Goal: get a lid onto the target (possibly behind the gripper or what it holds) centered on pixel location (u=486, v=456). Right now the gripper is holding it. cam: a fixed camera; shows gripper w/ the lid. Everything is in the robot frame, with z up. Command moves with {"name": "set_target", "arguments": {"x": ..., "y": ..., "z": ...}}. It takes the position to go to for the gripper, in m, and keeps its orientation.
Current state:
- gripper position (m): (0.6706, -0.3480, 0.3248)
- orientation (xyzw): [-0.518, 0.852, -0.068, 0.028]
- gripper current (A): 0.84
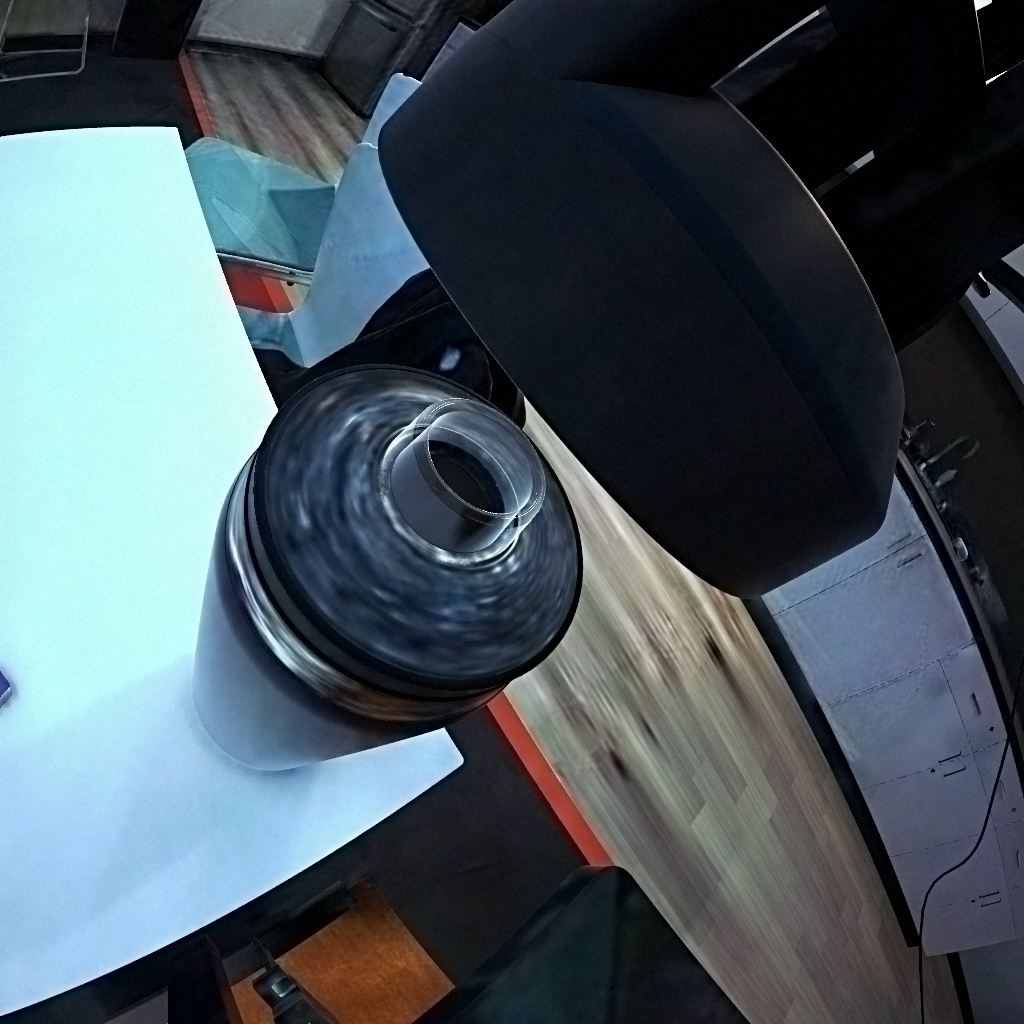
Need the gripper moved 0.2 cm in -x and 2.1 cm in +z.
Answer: {"name": "set_target", "arguments": {"x": 0.6686, "y": -0.3480, "z": 0.3458}}
